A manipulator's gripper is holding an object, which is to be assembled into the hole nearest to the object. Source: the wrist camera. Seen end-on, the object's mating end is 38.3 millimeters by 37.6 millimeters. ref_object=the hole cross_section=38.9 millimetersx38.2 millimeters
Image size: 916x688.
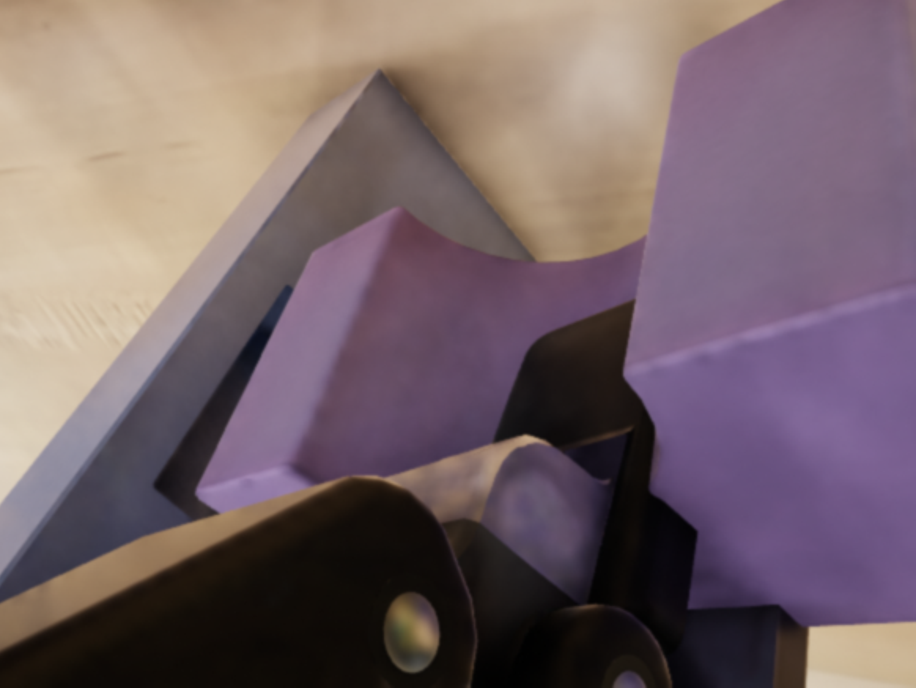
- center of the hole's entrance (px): x=316, y=458
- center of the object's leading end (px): x=360, y=443
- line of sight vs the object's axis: 42 degrees
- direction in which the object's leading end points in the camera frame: [-0.69, 0.28, 0.67]
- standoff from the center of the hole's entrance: 16.4 mm
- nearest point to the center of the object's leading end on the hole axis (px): x=391, y=438
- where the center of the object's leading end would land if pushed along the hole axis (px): x=285, y=462

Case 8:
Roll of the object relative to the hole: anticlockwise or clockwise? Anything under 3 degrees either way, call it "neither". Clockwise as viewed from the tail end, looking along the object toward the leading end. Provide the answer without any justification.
anticlockwise

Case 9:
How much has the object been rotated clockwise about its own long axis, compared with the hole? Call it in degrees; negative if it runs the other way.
-6

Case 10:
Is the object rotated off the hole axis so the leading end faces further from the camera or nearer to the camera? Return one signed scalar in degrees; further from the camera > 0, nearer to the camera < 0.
0

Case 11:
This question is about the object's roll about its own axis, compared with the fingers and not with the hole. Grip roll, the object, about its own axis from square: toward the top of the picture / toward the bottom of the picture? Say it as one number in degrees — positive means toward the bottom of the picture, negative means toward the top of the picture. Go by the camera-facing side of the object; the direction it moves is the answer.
6

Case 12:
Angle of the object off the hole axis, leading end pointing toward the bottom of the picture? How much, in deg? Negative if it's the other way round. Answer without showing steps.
1

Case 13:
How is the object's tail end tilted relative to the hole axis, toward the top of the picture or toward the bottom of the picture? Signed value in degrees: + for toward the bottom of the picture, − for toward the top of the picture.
-1

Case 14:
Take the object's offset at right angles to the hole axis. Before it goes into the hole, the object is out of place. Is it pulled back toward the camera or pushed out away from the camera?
Pulled back

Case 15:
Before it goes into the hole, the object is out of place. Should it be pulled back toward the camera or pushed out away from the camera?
Pushed out
